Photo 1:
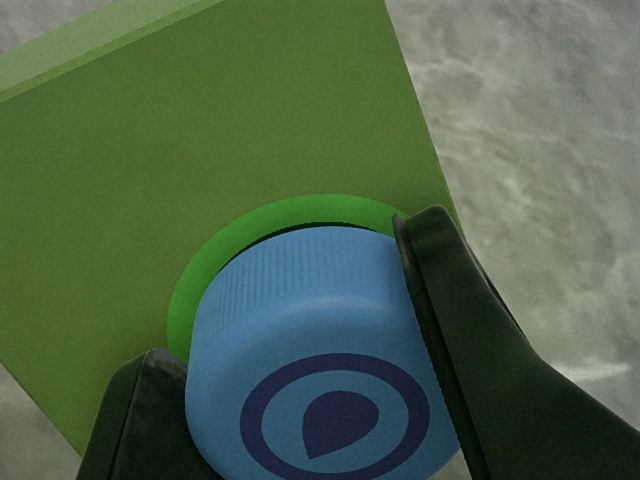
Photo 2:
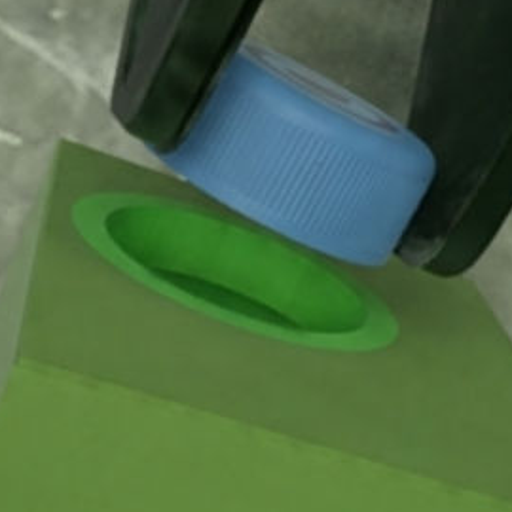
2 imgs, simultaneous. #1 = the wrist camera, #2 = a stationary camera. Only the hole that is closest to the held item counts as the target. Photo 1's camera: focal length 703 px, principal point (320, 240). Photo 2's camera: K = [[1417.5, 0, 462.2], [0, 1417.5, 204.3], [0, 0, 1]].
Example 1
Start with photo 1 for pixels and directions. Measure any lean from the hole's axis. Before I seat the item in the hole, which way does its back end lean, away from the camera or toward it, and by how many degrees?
Away from the camera, by 3 degrees.

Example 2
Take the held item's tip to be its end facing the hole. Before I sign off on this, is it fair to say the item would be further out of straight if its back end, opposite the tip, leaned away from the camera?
Yes

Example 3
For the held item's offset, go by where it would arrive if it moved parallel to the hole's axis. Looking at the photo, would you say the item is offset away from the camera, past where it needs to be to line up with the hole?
No

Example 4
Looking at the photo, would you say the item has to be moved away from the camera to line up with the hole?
Yes
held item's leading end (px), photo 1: (327, 338)
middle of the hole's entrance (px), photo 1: (317, 327)
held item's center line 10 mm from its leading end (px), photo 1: (332, 397)
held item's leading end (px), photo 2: (263, 192)
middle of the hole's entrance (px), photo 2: (239, 267)
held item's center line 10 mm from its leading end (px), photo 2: (304, 118)
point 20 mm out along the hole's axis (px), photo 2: (300, 119)
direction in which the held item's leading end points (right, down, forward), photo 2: [-0.50, 0.86, 0.12]
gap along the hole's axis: 11.4 mm
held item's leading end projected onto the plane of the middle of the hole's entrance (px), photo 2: (227, 279)
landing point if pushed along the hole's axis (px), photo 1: (313, 290)
